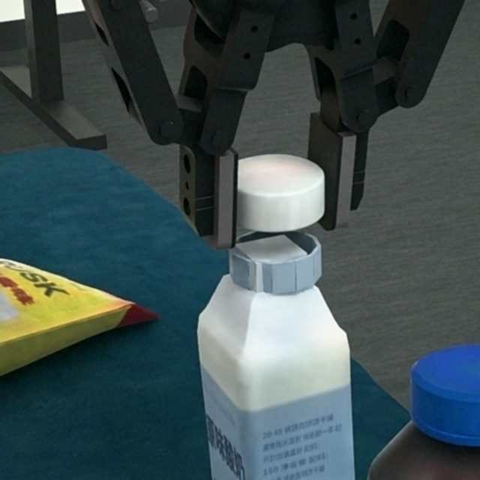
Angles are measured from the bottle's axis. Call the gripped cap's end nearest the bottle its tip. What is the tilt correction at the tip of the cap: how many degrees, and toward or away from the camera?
3° toward the camera

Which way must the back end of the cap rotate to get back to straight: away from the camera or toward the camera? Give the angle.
Away from the camera, 3°

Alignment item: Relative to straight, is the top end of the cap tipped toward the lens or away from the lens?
The top end is tipped 3° toward the lens.

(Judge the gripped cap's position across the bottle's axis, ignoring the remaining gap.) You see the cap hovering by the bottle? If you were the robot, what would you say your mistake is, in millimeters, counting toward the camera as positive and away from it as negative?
-2 mm
